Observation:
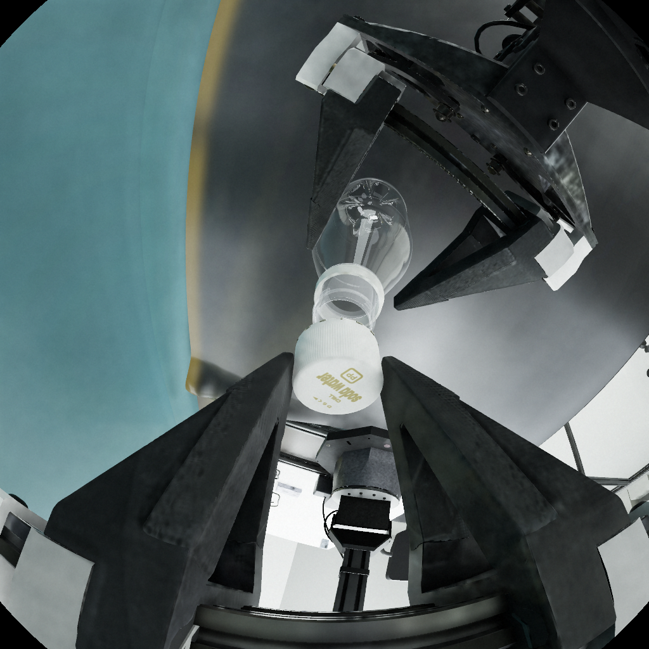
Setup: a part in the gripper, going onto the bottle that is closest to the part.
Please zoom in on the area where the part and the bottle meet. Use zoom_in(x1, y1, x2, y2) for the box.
zoom_in(280, 250, 450, 420)
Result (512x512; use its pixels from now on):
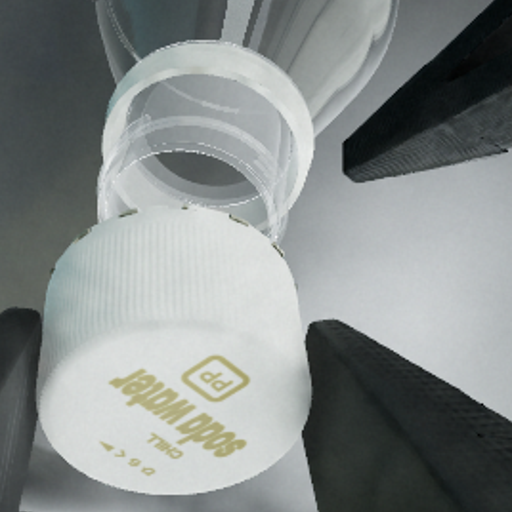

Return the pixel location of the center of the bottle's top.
[186, 221]

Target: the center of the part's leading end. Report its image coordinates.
[171, 305]

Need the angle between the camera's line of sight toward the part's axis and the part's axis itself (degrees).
42°

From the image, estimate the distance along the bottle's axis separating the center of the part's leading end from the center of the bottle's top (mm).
14 mm

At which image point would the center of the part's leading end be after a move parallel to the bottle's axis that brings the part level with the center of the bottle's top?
[188, 236]

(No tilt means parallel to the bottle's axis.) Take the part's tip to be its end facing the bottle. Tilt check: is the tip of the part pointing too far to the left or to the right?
left

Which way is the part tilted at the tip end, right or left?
Left

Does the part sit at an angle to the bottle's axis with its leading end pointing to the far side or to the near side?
far side

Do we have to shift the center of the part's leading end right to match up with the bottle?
no

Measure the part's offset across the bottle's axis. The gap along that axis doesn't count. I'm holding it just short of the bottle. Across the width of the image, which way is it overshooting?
To the right.

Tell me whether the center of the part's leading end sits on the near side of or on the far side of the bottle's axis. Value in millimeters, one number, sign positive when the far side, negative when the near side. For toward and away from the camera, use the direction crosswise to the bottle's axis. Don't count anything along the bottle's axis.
2

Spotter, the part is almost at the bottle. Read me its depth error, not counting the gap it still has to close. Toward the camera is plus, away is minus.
-2 mm
